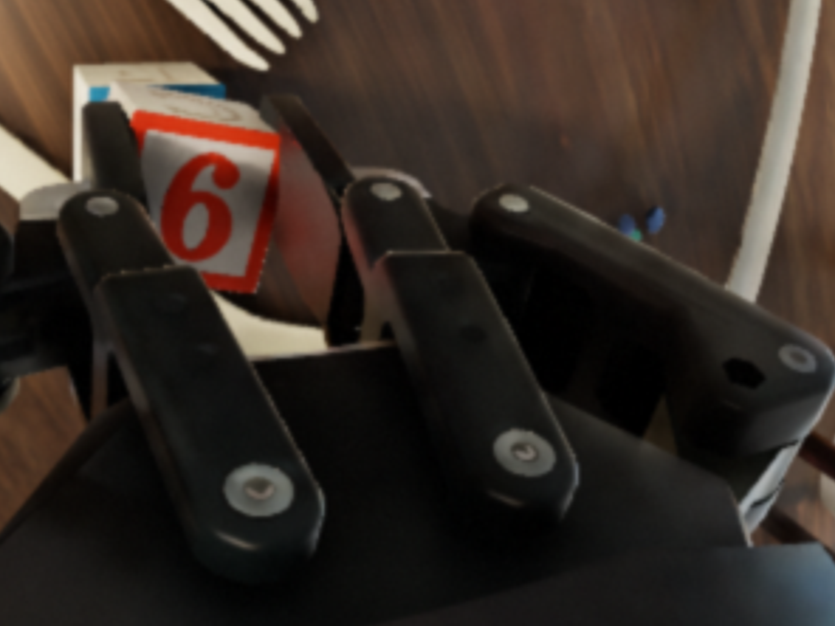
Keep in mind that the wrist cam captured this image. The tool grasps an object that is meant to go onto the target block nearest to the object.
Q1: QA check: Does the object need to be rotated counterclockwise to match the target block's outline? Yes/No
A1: Yes

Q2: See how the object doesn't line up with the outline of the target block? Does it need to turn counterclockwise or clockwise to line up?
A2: counterclockwise

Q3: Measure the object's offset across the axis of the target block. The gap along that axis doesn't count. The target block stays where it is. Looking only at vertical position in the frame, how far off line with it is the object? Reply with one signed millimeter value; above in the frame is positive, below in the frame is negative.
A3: -1 mm

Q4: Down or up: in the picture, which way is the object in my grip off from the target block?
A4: down

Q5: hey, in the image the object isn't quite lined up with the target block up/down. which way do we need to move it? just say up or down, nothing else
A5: up

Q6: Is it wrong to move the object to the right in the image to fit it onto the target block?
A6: Yes

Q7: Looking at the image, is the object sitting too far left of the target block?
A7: No

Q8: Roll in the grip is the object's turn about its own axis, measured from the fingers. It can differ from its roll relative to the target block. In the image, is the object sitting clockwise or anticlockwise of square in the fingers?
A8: clockwise

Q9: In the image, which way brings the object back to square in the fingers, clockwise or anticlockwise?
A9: anticlockwise

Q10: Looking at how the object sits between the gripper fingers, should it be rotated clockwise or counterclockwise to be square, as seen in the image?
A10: Counterclockwise
